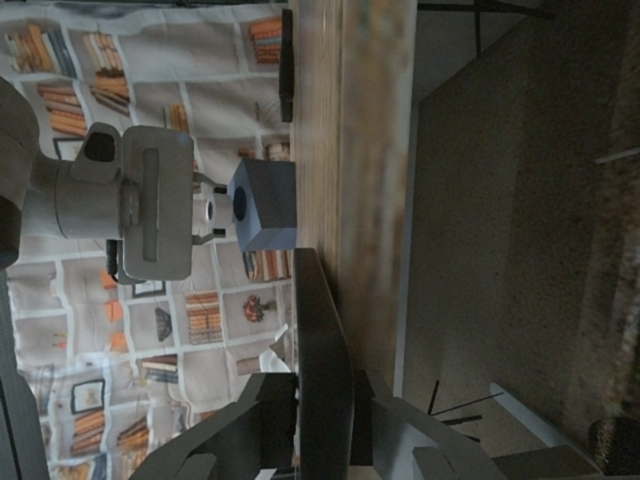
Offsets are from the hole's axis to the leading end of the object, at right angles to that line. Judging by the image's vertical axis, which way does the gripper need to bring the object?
Up
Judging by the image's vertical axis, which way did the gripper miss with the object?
Down
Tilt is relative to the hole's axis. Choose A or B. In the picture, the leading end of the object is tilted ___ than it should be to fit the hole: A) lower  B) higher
A
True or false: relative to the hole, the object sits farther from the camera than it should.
True
